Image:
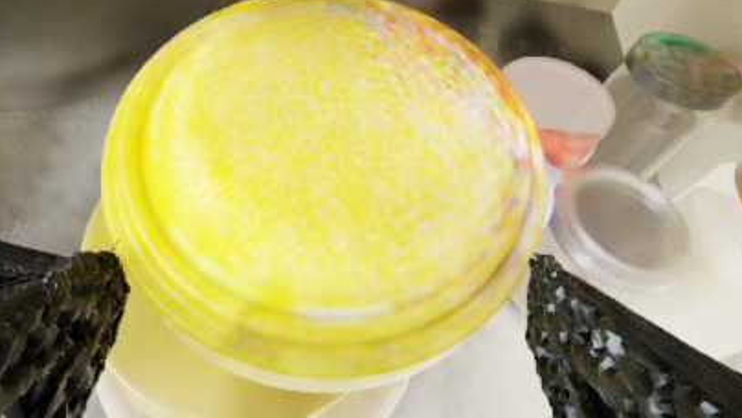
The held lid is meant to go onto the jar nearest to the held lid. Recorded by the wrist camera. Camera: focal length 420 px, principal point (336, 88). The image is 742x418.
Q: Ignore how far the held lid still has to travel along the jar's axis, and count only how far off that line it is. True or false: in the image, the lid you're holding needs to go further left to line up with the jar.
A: True

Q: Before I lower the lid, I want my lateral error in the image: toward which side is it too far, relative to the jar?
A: The right.

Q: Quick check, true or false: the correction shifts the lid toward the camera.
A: True

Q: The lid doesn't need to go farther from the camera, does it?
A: No, it doesn't.

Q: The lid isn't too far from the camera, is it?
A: Yes, it is.

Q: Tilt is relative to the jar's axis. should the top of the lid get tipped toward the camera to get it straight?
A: no

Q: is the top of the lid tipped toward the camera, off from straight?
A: yes

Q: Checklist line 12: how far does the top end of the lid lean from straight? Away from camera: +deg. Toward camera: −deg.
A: -4°
